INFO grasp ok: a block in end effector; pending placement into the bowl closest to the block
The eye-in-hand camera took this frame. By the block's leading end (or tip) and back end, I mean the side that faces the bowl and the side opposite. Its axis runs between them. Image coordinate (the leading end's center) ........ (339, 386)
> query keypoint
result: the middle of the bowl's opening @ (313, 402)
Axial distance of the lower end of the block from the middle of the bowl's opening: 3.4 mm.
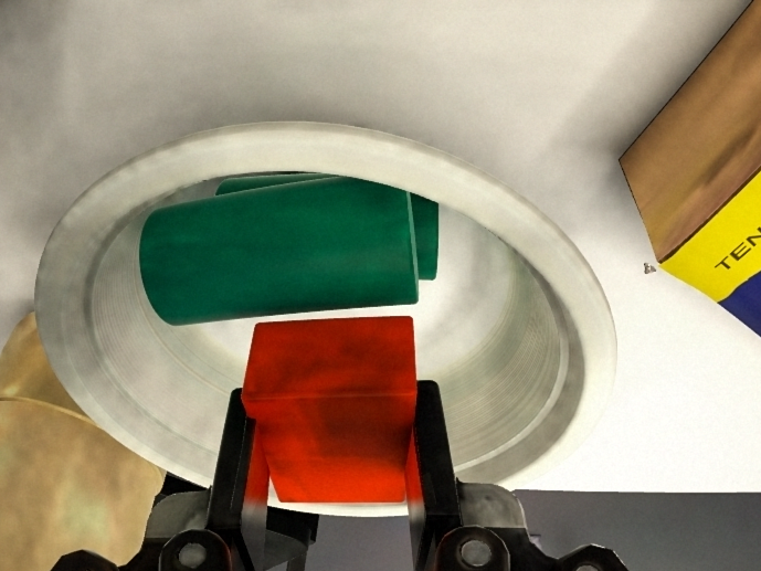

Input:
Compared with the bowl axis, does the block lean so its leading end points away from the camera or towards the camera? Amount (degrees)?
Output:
Away, 0.9 degrees
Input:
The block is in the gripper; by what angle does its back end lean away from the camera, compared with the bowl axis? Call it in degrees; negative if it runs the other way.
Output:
-0.9
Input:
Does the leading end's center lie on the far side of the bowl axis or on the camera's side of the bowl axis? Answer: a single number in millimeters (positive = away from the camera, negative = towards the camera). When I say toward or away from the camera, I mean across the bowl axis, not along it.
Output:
-14
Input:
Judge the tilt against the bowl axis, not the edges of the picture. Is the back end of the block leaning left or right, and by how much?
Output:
Right, 3.5°
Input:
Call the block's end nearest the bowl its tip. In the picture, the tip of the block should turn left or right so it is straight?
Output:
right
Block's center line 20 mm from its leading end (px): (335, 459)
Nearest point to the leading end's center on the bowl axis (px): (311, 413)
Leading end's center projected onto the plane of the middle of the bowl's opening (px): (341, 374)
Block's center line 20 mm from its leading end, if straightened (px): (329, 459)
